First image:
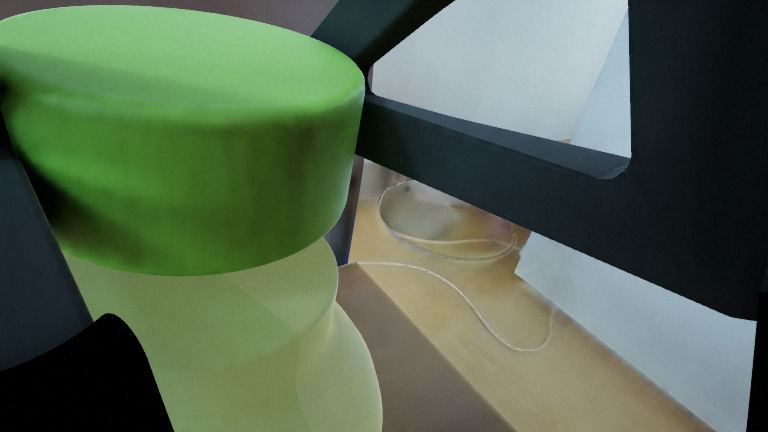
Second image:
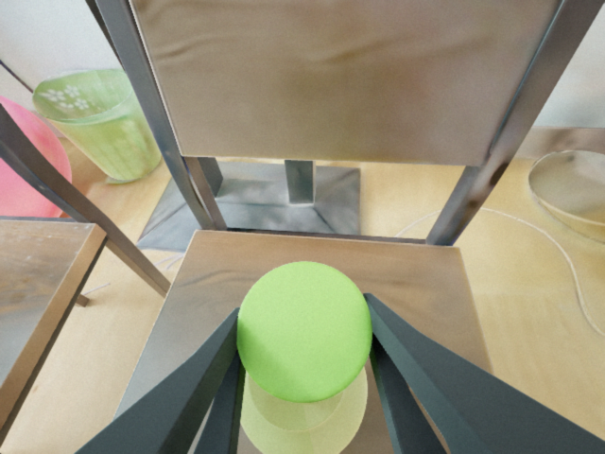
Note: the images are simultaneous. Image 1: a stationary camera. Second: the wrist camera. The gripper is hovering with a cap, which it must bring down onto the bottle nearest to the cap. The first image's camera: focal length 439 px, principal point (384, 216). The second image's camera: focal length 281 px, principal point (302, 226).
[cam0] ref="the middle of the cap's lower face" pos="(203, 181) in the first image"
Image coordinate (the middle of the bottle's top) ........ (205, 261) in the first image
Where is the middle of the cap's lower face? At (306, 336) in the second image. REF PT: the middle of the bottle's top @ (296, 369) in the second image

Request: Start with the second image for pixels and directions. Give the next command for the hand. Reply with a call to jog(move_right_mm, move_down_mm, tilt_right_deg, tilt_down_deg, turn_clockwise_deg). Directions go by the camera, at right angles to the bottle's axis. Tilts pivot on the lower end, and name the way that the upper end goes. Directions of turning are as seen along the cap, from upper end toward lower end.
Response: jog(-4.5, 11.4, 1, -2, 0)
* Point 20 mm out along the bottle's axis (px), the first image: (201, 141)
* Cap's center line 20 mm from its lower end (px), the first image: (198, 60)
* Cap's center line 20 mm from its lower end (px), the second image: (303, 323)
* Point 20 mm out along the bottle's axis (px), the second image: (292, 360)
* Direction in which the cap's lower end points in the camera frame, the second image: [0.06, 0.55, 0.83]
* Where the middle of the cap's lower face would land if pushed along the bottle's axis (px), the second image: (306, 340)
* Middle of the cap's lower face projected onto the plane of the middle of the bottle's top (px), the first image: (204, 217)
